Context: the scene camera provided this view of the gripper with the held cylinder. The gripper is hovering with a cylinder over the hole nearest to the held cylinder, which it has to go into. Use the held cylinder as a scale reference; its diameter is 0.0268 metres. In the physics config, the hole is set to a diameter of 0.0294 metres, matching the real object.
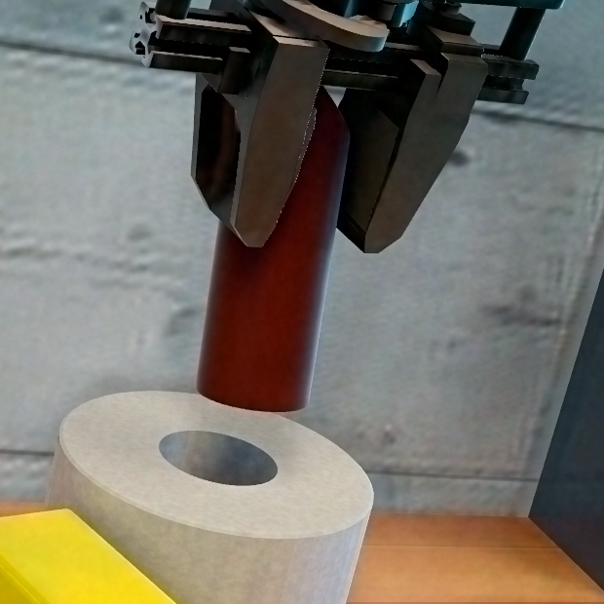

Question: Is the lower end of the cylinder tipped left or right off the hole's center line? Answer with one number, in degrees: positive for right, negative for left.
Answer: 4.9
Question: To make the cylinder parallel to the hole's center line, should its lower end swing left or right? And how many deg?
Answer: left, 4.9°
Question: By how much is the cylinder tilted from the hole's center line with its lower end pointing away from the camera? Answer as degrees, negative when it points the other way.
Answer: -6.7
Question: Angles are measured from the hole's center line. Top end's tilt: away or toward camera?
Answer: away
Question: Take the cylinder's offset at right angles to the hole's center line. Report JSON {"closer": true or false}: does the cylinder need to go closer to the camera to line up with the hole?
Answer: {"closer": false}
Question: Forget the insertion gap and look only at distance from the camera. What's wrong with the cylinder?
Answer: Too close to the camera.
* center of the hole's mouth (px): (218, 457)
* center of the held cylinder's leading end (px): (251, 396)
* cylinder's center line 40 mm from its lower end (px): (276, 229)
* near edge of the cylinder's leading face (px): (247, 411)
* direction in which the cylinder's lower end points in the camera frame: [-0.14, 0.97, 0.21]
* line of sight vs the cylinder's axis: 75.4°
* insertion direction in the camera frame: [-0.22, 0.92, 0.33]
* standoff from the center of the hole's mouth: 19.6 mm
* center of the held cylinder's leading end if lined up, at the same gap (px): (236, 383)
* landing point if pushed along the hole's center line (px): (233, 470)
